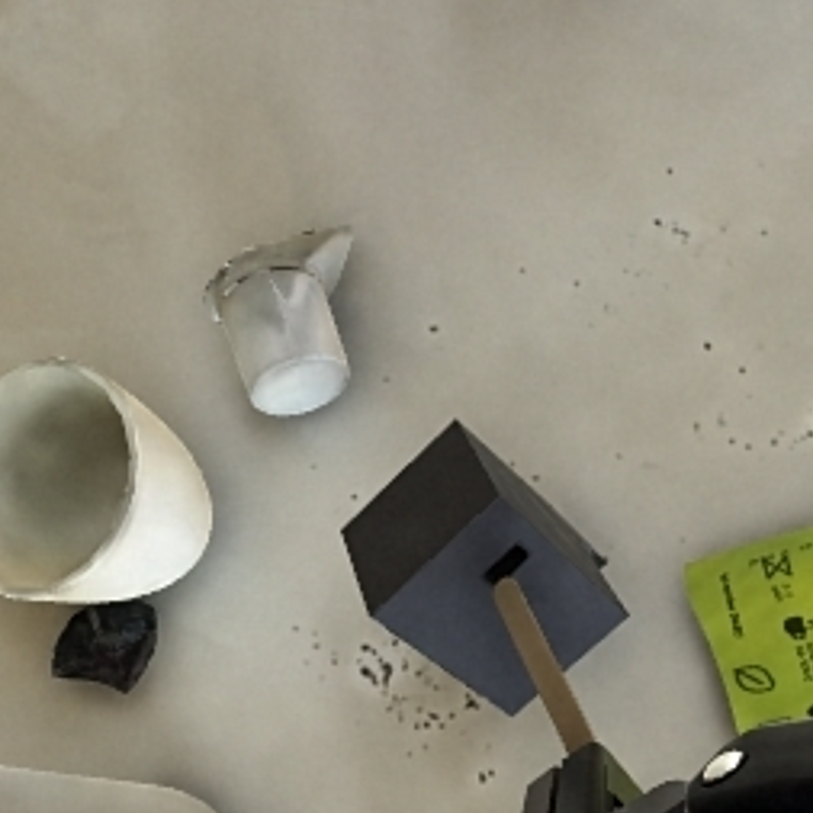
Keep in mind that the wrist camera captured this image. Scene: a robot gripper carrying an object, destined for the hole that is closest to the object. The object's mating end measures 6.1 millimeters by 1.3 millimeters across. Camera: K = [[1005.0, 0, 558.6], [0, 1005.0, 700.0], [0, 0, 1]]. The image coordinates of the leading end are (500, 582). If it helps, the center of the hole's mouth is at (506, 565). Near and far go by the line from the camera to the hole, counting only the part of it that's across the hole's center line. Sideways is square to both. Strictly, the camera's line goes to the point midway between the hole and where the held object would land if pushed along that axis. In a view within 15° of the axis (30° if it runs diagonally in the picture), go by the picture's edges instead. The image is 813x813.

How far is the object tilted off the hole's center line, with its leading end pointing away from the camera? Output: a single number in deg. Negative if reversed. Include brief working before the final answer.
If it were straight, the object would be seen about 37° from end-on
It's seen about 48° from end-on
Its back end leans 48 - 37 = 11° away from the camera, so its leading end points toward the camera
=> -11
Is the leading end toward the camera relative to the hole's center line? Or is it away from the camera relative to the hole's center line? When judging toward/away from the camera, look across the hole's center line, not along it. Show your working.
Leading end at (500, 582), hole at (506, 565)
Gap along the axis ≈ 1.2 mm
Pushed straight in, it lands at (499, 579)
Its miss has a component of 8.3 px away from the camera
Scale that way ≈ 4.15 px/mm
Offset = 8.3 / 4.15 = 2.0 mm
=> Away
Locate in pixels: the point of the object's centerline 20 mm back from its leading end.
(536, 655)
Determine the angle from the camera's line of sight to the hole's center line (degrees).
37°
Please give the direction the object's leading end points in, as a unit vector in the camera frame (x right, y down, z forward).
[-0.36, -0.74, 0.57]
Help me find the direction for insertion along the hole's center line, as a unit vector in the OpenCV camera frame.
[-0.32, -0.63, 0.71]
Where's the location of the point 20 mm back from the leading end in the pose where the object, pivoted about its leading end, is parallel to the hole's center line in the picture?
(531, 643)
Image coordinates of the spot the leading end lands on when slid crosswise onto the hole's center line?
(508, 569)
